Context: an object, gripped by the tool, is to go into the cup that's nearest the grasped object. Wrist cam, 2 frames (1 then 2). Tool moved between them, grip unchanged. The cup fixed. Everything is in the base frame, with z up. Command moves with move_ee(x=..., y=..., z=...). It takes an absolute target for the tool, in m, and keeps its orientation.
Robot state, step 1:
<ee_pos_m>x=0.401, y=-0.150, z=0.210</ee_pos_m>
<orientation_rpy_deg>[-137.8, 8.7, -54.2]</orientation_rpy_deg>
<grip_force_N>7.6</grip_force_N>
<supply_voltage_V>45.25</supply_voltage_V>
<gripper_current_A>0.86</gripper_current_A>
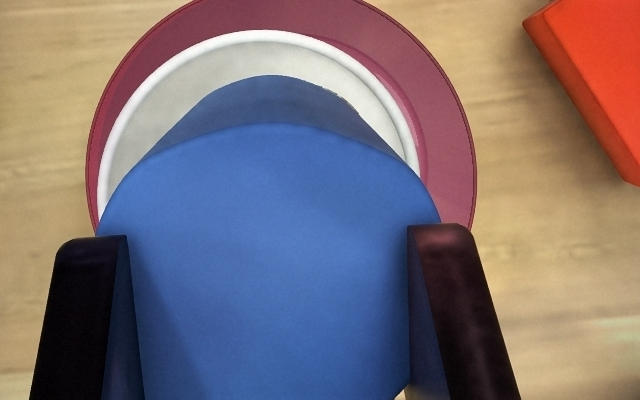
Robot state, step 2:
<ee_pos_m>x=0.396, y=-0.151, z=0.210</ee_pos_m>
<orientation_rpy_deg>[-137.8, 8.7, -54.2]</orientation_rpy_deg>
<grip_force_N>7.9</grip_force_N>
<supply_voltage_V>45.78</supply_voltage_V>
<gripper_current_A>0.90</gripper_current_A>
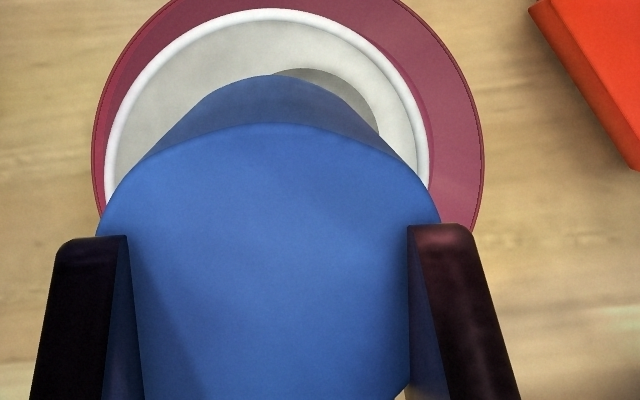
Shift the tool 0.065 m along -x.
move_ee(x=0.331, y=-0.151, z=0.210)
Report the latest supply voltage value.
45.78 V
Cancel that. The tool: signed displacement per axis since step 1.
x=-0.005, y=-0.001, z=0.000
